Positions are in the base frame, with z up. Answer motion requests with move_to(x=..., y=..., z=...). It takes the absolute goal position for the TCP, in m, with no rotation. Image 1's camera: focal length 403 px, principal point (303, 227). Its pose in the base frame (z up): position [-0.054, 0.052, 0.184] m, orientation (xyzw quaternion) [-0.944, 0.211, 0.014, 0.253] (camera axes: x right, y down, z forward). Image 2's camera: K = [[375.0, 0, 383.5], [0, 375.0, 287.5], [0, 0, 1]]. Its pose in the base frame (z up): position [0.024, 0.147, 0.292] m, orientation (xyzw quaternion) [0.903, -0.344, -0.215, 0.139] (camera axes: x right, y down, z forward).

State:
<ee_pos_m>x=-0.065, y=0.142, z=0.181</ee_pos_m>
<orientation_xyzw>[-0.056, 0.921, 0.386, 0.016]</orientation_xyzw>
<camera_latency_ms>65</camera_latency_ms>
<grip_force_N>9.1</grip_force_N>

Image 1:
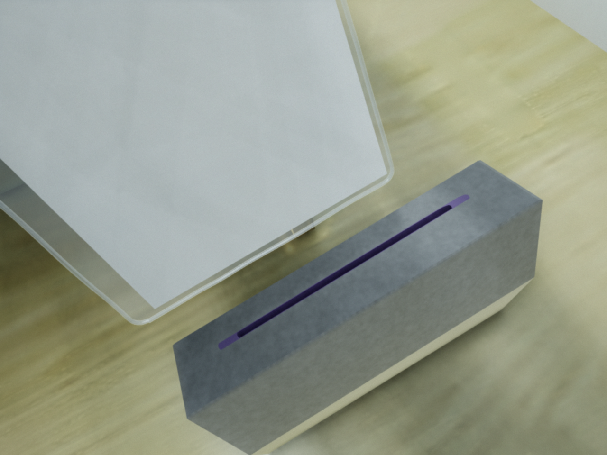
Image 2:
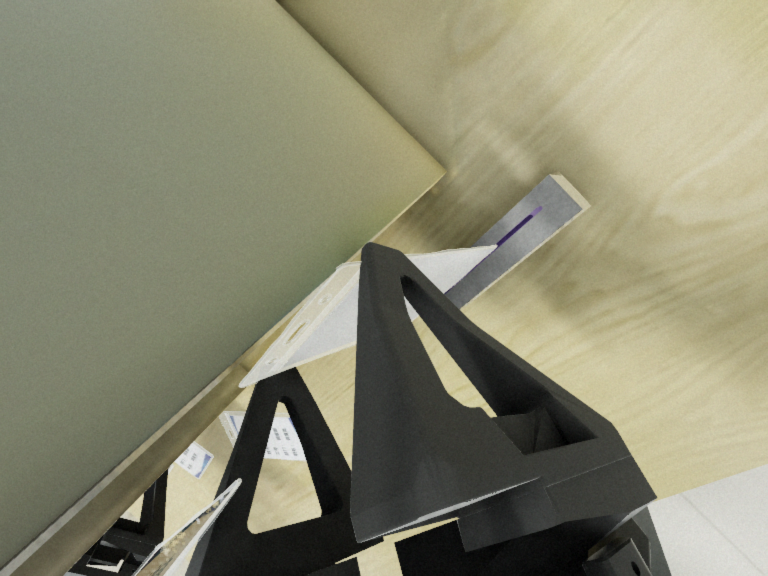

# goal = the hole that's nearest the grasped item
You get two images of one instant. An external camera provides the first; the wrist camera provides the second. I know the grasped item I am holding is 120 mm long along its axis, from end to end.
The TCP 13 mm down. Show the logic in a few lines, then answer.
Now at x=-0.065, y=0.142, z=0.181
Move by x=0.000, y=0.000, z=-0.013
x: -0.065 + 0.000 = -0.065
y: 0.142 + 0.000 = 0.142
z: 0.181 - 0.013 = 0.168
Answer: move_to(x=-0.065, y=0.142, z=0.168)
